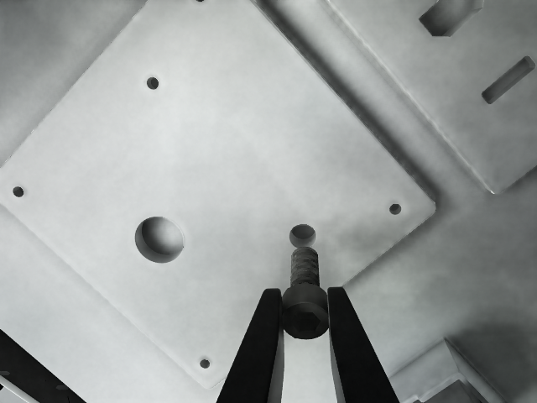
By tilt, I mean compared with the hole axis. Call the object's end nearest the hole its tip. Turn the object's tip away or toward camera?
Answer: away
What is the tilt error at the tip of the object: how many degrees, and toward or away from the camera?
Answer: 12° toward the camera
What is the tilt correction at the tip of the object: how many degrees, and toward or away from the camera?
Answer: 12° away from the camera
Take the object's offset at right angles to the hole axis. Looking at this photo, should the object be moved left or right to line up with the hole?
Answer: It should be moved left.
